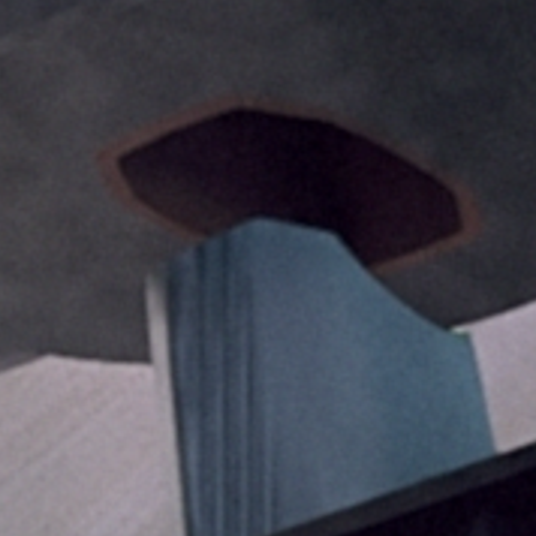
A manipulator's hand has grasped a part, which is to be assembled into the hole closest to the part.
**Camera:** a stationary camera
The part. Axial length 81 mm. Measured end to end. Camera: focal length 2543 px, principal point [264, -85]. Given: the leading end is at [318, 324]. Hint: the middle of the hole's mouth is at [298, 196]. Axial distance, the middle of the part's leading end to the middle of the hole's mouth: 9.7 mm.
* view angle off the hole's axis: 65°
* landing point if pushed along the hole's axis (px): [298, 175]

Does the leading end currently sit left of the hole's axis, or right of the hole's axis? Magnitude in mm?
0 mm
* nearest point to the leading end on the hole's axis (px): [318, 343]

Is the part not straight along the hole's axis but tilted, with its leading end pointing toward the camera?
no

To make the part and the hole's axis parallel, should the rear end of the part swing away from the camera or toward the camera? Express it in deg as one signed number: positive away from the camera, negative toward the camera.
9
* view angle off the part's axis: 59°
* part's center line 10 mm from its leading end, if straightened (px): [341, 489]
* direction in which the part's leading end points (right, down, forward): [-0.12, -0.75, 0.65]
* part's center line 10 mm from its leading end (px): [341, 477]
